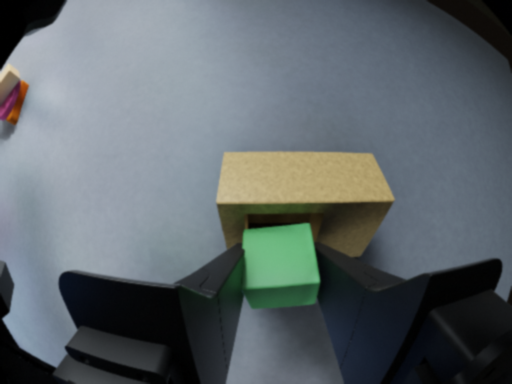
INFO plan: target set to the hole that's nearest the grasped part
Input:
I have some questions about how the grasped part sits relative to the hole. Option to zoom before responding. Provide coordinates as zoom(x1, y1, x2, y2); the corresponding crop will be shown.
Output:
zoom(190, 150, 350, 310)
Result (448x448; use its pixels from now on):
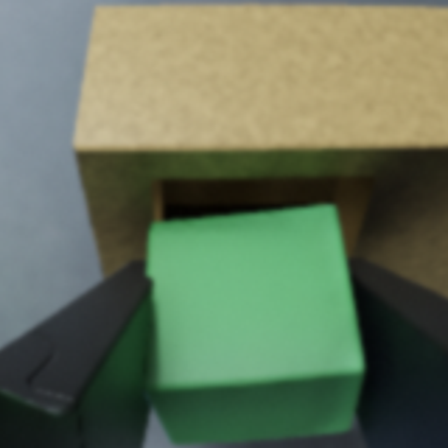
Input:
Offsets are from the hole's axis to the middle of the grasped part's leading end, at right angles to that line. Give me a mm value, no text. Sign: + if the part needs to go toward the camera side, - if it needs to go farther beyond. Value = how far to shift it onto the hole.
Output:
1.8
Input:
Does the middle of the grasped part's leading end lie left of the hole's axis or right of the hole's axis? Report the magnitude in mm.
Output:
Left, 2.0 mm
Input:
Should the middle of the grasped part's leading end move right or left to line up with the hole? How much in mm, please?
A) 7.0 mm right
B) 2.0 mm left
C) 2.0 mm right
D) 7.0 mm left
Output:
C
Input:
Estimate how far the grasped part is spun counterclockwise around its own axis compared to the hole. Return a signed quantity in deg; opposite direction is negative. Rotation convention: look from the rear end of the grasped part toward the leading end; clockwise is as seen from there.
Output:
6.8
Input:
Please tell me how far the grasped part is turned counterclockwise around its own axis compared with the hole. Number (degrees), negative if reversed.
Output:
6.8
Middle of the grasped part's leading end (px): (247,251)
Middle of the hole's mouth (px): (258,235)
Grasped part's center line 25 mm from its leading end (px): (257,389)
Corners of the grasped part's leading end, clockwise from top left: (150,213), (334,196), (329,281), (175,294)
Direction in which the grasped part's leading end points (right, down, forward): [-0.01, -0.71, 0.70]
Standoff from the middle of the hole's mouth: 1.9 mm
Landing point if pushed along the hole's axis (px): (247,241)
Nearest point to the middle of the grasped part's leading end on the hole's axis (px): (259,244)
